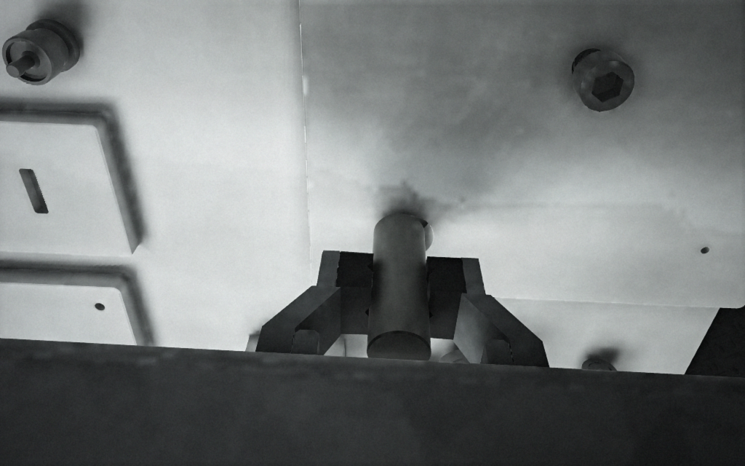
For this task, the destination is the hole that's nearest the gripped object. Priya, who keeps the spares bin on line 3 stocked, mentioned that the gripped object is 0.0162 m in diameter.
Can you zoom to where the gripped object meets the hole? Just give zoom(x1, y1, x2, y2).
zoom(290, 170, 520, 400)
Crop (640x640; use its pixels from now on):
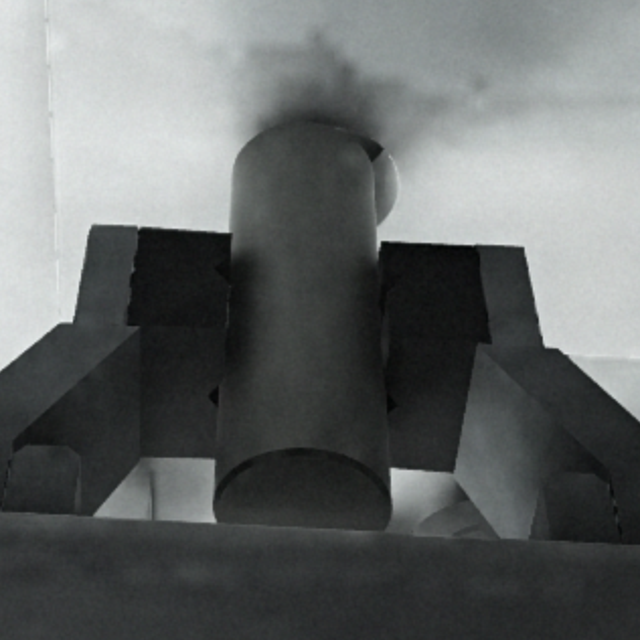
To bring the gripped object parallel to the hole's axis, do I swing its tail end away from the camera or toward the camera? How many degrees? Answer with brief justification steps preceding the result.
If it were straight, the gripped object would be seen about 36° from end-on
It's seen about 38° from end-on
Its tail end leans 38 - 36 = 2° away from the camera, so its leading end points toward the camera
Answer: Toward, 2°
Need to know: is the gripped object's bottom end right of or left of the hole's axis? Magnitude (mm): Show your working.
Leading end at [302, 176], hole at [326, 187]
Gap along the axis ≈ 2.3 mm
Pushed straight in, it lands at [302, 164]
Its miss has a component of 23.4 px left
Scale that way ≈ 8.62 px/mm
Offset = 23.4 / 8.62 = 2.7 mm
Answer: Left, 2.7 mm
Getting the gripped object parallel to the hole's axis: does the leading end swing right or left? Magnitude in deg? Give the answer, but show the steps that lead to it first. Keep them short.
Leading end at [302, 176]
30 mm back along its center line: [302, 363]
If it were straight, that would be at [303, 353]
The difference has a component of 1.5 px left
At about 10.09 px/mm, that's 1.5 / 10.09 = 0.1 mm
Its tail end leans asin(0.1 / 30) = 0° that way
Answer: 0°
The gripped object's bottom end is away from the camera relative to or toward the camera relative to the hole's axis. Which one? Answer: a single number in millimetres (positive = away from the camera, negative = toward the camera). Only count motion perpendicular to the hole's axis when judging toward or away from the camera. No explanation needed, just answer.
-3.3
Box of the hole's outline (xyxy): [254, 127, 398, 244]
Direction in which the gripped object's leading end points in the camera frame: [0.04, -0.62, 0.78]
